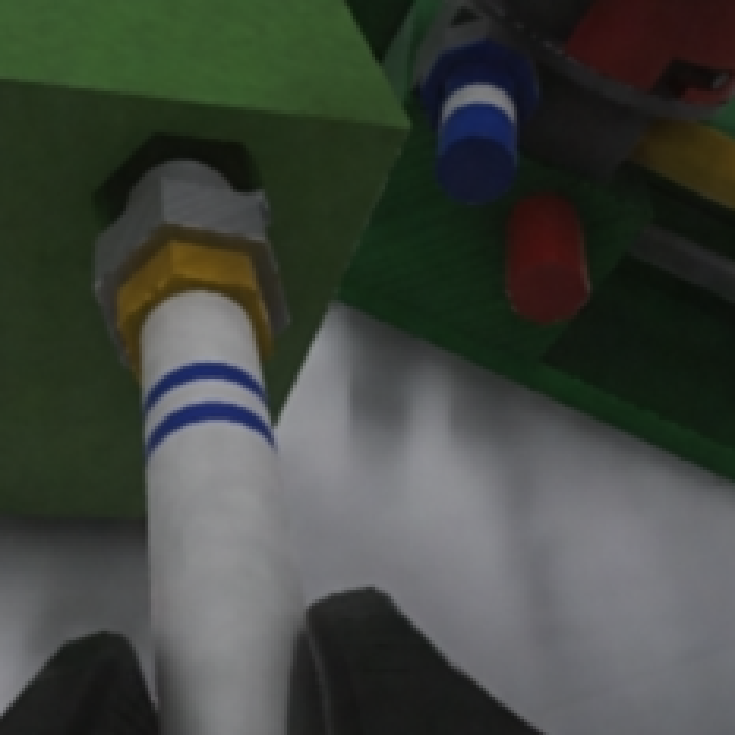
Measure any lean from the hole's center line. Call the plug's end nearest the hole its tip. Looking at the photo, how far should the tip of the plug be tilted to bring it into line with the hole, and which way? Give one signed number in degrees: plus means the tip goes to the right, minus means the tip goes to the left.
-3.9°
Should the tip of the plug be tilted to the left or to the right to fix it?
The tip should be tilted to the left.
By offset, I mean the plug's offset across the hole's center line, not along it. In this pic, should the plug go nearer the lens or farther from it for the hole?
Farther
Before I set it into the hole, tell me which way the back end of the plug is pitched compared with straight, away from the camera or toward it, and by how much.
Toward the camera by 12.5°
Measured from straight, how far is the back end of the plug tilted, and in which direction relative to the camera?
12.5°, toward the camera
